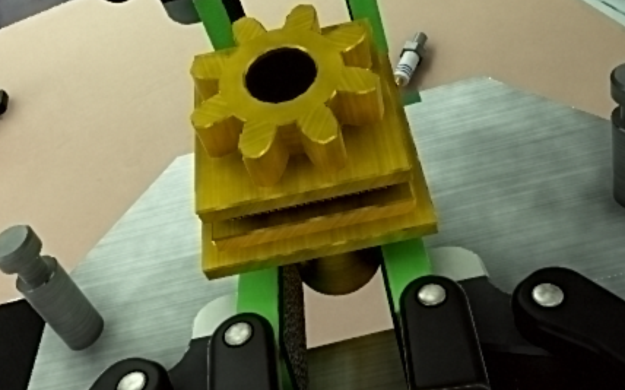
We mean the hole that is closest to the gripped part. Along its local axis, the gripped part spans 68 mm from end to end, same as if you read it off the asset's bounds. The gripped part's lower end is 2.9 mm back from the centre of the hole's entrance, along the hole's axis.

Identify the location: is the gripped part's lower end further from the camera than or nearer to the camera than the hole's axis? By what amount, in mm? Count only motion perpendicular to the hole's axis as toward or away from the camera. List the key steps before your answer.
Lower end at [337, 251], hole at [350, 265]
Gap along the axis ≈ 2.9 mm
Pushed straight in, it lands at [340, 258]
Its miss has a component of 10.2 px further from the camera
Scale that way ≈ 3.4 px/mm
Offset = 10.2 / 3.4 = 3.0 mm
So: 3.0 mm further
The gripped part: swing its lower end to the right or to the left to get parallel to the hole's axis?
right
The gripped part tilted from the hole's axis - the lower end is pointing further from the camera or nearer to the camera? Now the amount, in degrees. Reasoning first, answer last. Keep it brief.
If it were straight, the gripped part would be seen about 39° from end-on
It's seen about 27° from end-on
Its back end leans 39 - 27 = 12° nearer to the camera, so its lower end points further from the camera
So: 12° further
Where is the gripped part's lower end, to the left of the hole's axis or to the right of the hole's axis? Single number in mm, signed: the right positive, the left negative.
-1.7
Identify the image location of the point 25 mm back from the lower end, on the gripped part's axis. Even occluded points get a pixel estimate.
[320, 199]
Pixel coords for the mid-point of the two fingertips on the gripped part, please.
[329, 217]
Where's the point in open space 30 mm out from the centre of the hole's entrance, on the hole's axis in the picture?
[318, 182]
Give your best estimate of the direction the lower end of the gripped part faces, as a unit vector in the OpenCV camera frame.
[0.18, 0.68, 0.71]
